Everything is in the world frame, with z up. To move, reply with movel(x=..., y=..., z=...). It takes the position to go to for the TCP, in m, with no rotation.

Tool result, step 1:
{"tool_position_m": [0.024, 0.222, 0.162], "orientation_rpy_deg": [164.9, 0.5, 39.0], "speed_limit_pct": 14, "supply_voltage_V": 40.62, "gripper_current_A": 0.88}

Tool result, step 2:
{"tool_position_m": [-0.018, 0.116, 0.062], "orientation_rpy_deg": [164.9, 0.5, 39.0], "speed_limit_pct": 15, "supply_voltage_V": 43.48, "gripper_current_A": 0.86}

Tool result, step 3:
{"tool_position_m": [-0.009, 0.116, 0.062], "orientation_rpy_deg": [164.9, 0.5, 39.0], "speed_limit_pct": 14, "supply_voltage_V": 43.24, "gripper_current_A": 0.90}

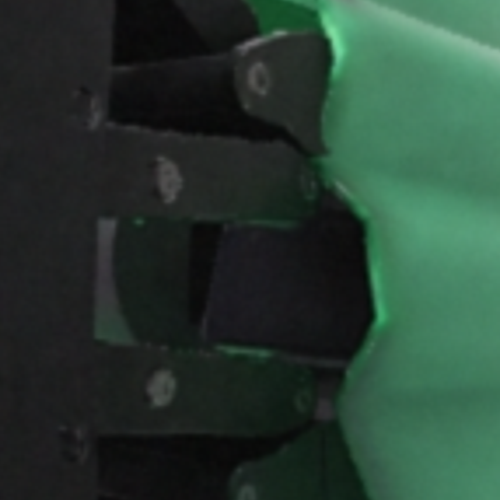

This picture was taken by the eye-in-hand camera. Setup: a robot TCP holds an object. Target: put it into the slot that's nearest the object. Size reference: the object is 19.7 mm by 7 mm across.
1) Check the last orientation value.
[164.9, 0.5, 39.0]
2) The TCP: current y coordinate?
0.116
